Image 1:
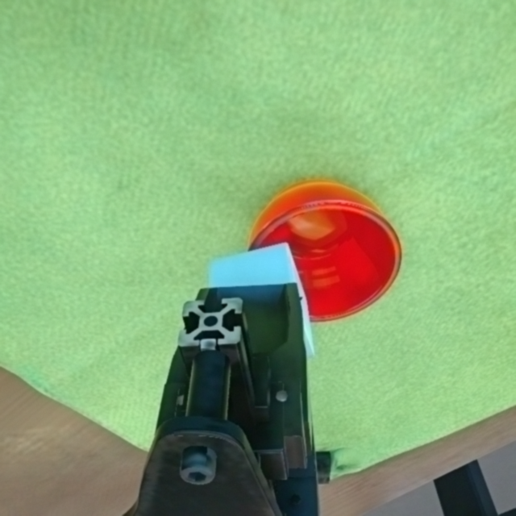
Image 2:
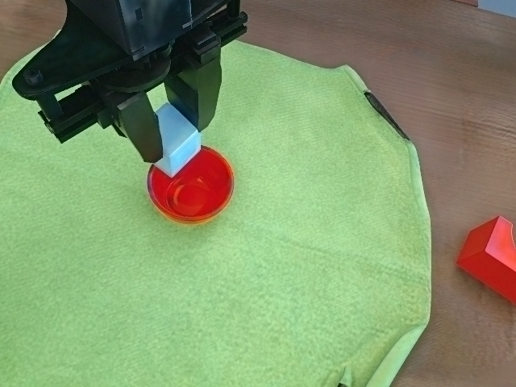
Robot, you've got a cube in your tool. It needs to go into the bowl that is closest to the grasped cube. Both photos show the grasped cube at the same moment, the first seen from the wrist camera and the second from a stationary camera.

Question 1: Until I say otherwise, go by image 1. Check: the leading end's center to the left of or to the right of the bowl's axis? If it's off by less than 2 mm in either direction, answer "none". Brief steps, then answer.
Leading end at (259, 279), bowl at (323, 268)
Gap along the axis ≈ 3.1 mm
Pushed straight in, it lands at (258, 272)
Its miss has a component of 64.7 px to the left
Scale that way ≈ 3.35 px/mm
Offset = 64.7 / 3.35 = 19.3 mm
Final answer: Left
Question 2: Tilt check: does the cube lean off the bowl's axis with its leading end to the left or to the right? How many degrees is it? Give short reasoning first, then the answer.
Leading end at (259, 279)
10 mm back along its center line: (260, 303)
If it were straight, that would be at (261, 303)
The difference has a component of 0.6 px to the left
At about 3.54 px/mm, that's 0.6 / 3.54 = 0.2 mm
Its rear end leans asin(0.2 / 10) = 1° that way, so its leading end points to the right
Final answer: 1° right
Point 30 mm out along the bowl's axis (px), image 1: (339, 343)
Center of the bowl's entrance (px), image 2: (191, 180)
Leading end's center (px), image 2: (170, 152)
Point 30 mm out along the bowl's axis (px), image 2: (192, 152)
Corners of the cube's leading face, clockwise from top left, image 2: (139, 154), (169, 126), (201, 149), (171, 179)
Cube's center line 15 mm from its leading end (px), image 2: (169, 137)
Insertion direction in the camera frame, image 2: [-0.16, 0.41, 0.90]
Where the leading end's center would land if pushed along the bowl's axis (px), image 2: (171, 154)
